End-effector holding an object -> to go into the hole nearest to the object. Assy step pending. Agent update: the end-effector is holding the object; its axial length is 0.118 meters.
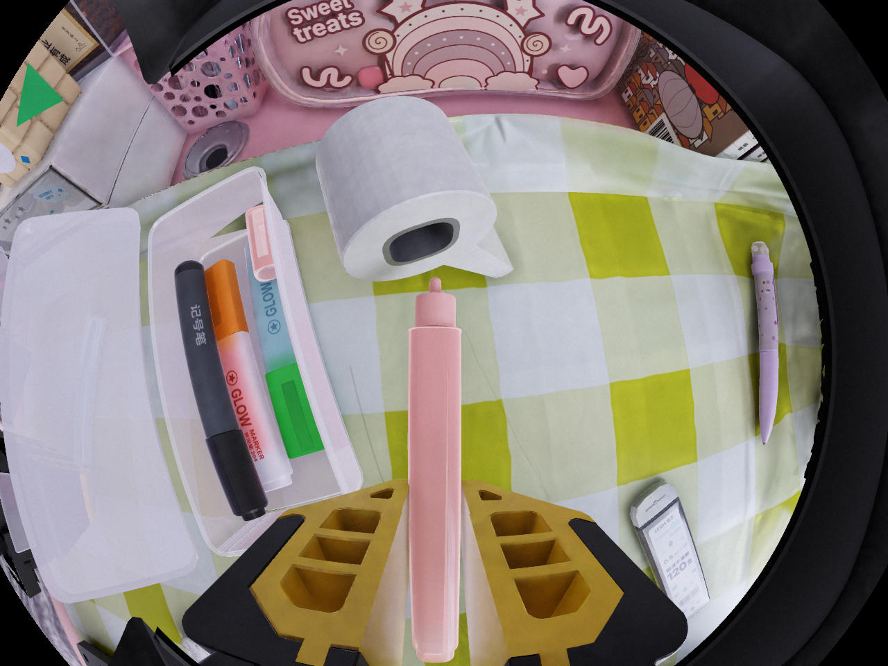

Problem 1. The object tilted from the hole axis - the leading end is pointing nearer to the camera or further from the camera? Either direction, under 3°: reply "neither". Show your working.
If it were straight, the object would be seen about 71° from end-on
It's seen about 69° from end-on
Its rear end leans 71 - 69 = 2° nearer to the camera, so its leading end points further from the camera
Final answer: neither

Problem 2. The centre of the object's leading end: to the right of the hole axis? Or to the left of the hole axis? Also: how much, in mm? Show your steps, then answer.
Leading end at [435, 277], hole at [422, 243]
Gap along the axis ≈ 11.2 mm
Pushed straight in, it lands at [422, 244]
Its miss has a component of 0.0 px to the right
Scale that way ≈ 3.39 px/mm
Offset = 0.0 / 3.39 = 0.0 mm
Final answer: 0.0 mm

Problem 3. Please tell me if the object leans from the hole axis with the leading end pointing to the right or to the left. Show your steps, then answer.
Leading end at [435, 277]
50 mm back along its center line: [434, 457]
If it were straight, that would be at [499, 444]
The difference has a component of 64.9 px to the left
At about 3.72 px/mm, that's 64.9 / 3.72 = 17.4 mm
Its rear end leans asin(17.4 / 50) = 20° that way, so its leading end points to the right
Final answer: right

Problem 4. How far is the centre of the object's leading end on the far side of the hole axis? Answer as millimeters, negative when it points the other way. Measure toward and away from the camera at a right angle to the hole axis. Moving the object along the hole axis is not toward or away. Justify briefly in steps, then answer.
Leading end at [435, 277], hole at [422, 243]
Gap along the axis ≈ 11.2 mm
Pushed straight in, it lands at [422, 244]
Its miss has a component of 1.4 px further from the camera
Scale that way ≈ 1.42 px/mm
Offset = 1.4 / 1.42 = 1.0 mm
Final answer: 1.0
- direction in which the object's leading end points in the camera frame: [0.00, -0.98, 0.20]
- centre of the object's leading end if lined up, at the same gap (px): [435, 276]
